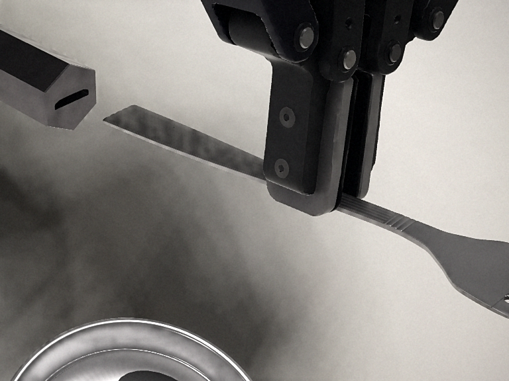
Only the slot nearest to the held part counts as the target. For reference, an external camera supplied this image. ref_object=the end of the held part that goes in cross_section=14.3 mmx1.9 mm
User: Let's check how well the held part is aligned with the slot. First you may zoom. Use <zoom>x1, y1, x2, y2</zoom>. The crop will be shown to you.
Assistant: <zoom>0, 40, 250, 290</zoom>
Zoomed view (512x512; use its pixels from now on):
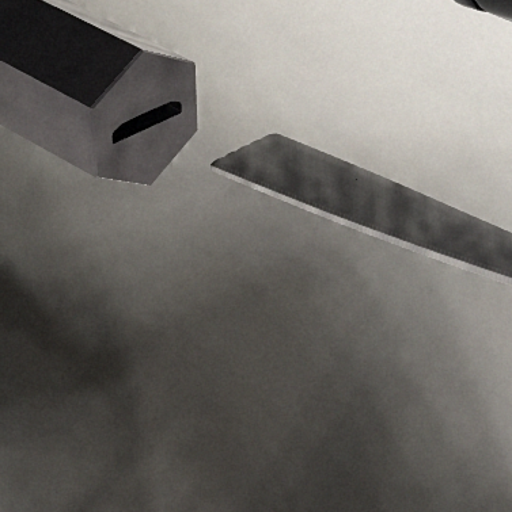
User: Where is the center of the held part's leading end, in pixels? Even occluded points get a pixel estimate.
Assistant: (241, 149)
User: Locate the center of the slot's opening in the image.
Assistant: (147, 120)
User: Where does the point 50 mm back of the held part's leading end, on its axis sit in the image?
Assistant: (451, 237)
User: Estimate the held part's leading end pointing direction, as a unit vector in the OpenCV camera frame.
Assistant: [-0.72, -0.31, 0.62]
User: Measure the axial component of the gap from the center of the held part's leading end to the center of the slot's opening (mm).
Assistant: 21.3 mm
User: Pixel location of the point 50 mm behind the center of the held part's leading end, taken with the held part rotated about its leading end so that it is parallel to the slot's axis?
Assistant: (472, 268)
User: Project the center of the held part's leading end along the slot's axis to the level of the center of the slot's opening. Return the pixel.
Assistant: (153, 104)
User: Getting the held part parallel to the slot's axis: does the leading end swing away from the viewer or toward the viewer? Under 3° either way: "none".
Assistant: toward
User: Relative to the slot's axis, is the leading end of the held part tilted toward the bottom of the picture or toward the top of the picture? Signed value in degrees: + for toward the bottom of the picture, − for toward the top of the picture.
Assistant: 3
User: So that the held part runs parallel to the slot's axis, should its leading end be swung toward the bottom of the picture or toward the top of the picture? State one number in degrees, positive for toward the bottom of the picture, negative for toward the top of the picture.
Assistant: -3
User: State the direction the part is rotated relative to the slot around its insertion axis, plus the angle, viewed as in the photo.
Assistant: counterclockwise, 3°
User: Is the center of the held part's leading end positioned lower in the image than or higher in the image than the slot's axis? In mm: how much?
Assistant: higher, 2.9 mm
